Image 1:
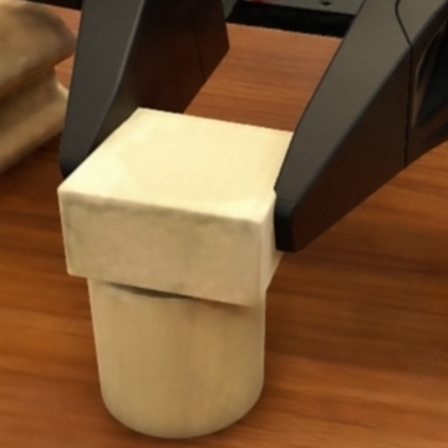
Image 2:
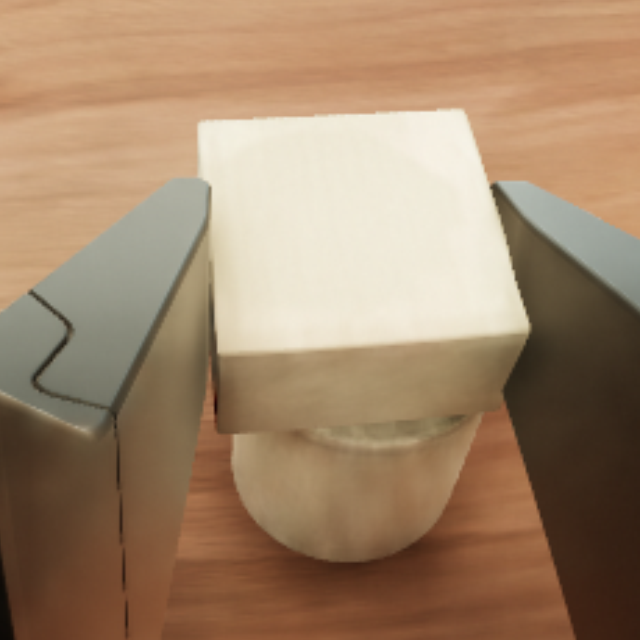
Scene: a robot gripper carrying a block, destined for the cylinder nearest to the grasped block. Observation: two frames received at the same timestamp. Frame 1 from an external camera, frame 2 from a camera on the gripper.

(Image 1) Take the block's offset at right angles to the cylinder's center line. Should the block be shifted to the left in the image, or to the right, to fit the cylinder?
It should be shifted to the left.
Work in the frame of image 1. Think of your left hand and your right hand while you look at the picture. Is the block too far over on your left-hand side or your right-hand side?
It's too far over on the right-hand side.
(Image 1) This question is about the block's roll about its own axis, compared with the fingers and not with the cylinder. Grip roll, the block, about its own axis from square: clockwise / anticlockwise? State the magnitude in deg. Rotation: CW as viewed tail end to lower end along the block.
Anticlockwise, 5 deg
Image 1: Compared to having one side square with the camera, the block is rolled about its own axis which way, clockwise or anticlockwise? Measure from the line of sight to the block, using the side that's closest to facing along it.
Clockwise
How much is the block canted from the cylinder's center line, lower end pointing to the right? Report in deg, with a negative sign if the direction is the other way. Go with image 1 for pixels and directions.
-1
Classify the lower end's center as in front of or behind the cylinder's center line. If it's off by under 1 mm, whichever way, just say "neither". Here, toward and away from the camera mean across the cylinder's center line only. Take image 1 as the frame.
In front
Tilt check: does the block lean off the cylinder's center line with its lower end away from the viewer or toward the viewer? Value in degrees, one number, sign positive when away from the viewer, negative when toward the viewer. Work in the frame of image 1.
-1
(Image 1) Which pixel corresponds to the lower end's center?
(194, 241)
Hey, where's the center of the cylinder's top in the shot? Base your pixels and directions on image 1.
(177, 244)
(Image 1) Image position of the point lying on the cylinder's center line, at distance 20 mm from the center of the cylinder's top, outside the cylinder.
(171, 132)
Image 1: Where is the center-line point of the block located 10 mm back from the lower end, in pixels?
(193, 186)
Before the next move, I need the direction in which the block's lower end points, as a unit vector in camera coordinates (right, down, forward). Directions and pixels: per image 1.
[-0.10, 0.81, 0.57]
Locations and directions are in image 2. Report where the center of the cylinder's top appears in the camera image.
(372, 328)
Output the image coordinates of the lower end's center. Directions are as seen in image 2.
(341, 308)
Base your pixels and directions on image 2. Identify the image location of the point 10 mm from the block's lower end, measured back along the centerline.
(351, 249)
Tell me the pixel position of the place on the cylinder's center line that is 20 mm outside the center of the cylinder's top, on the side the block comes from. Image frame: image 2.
(399, 202)
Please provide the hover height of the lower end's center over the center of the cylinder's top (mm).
2.1 mm
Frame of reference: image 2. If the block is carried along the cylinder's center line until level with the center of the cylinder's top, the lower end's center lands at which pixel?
(339, 320)
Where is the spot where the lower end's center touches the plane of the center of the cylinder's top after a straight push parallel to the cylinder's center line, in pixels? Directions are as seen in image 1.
(194, 252)
